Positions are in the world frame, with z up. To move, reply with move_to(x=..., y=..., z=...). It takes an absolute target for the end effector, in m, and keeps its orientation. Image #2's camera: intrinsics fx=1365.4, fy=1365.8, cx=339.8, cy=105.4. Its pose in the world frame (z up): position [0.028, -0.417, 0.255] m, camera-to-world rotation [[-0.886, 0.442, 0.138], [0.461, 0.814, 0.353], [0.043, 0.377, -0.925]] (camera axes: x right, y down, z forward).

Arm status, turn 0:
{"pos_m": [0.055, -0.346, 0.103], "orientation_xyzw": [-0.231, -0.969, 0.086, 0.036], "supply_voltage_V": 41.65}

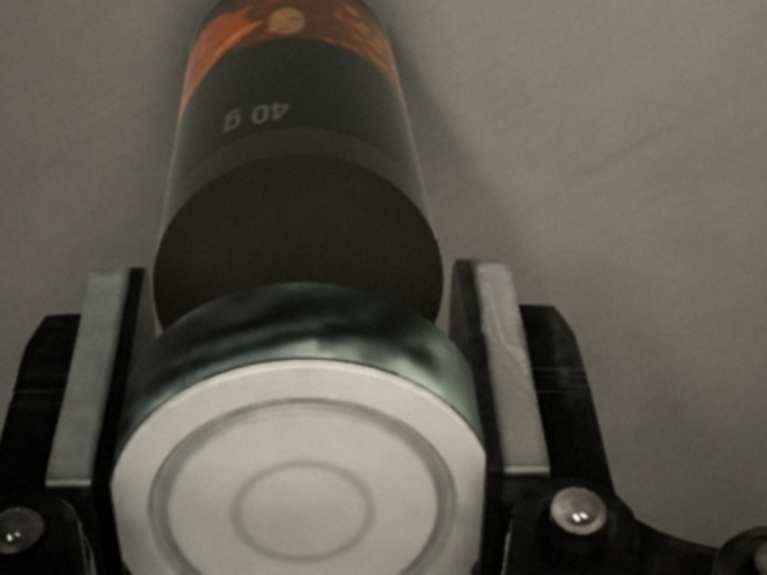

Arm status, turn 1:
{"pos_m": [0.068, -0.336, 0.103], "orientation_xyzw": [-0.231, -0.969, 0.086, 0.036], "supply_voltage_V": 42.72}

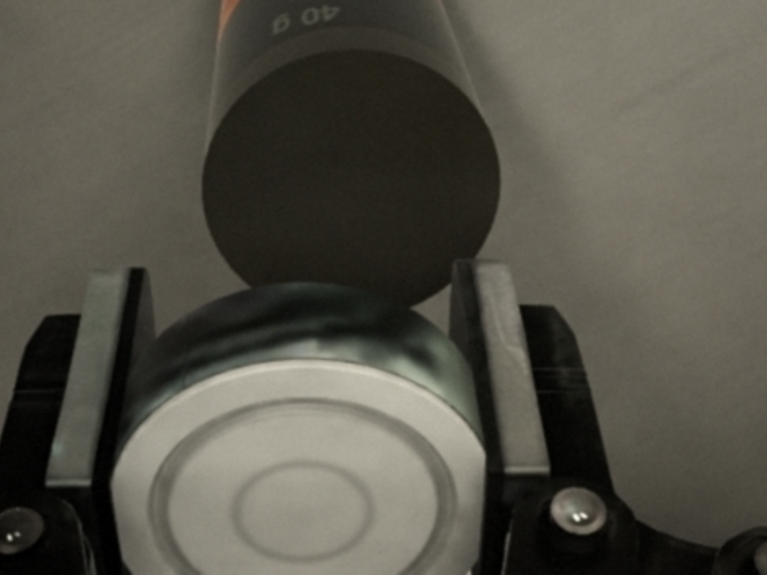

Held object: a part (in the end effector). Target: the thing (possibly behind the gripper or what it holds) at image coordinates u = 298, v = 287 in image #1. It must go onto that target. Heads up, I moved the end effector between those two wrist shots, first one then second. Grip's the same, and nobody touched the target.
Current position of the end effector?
[0.068, -0.336, 0.103]
